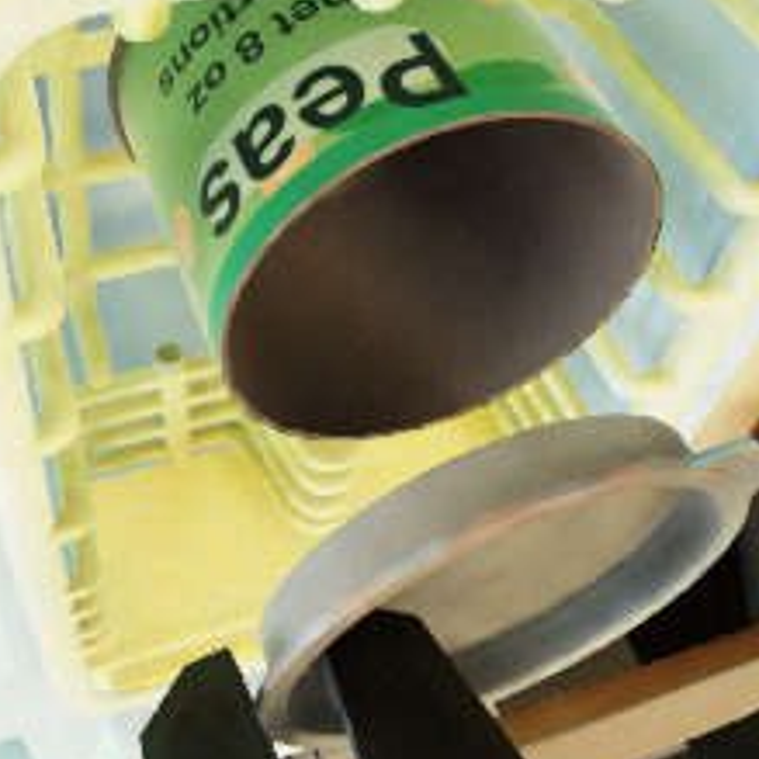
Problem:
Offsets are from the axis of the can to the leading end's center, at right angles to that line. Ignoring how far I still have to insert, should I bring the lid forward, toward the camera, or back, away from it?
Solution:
I should bring it forward.
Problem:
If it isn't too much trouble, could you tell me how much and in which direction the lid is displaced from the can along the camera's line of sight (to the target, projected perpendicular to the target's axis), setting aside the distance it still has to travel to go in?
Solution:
6.3 mm away from the camera
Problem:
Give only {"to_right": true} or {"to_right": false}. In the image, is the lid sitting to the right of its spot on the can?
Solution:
{"to_right": false}
